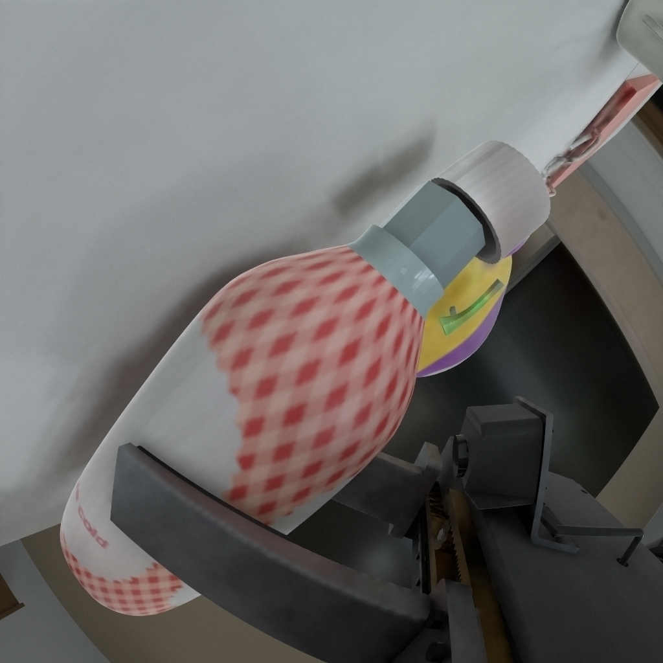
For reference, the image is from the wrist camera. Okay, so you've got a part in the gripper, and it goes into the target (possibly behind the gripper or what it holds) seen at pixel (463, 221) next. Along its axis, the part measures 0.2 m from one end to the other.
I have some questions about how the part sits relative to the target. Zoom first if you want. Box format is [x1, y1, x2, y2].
[190, 120, 540, 470]
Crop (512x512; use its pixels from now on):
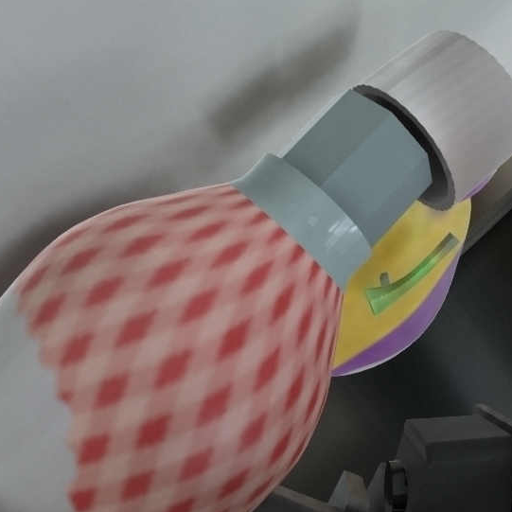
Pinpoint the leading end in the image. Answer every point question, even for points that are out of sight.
(383, 137)
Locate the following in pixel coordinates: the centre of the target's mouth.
(400, 149)
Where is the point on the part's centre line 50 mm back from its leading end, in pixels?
(202, 325)
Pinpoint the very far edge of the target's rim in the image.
(382, 161)
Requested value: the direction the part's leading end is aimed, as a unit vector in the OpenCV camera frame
[0.69, -0.71, -0.14]
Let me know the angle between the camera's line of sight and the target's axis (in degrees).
68°
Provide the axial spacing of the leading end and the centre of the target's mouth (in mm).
2.5 mm
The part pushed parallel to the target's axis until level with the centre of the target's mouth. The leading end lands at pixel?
(392, 130)
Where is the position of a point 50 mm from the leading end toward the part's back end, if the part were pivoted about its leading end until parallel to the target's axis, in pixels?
(177, 299)
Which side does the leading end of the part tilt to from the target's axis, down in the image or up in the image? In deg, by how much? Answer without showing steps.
Up, 8°
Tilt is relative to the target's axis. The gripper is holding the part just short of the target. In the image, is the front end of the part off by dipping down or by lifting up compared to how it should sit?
up
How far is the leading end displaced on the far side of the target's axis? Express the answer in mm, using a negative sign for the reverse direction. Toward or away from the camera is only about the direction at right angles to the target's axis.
-2.6
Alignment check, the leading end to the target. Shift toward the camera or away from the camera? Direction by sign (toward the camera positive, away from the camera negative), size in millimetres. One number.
-2.6
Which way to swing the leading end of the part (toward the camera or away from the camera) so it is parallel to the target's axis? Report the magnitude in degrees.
Away, 1°
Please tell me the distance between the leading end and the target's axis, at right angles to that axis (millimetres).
4.6 mm
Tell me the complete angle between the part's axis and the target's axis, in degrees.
8°
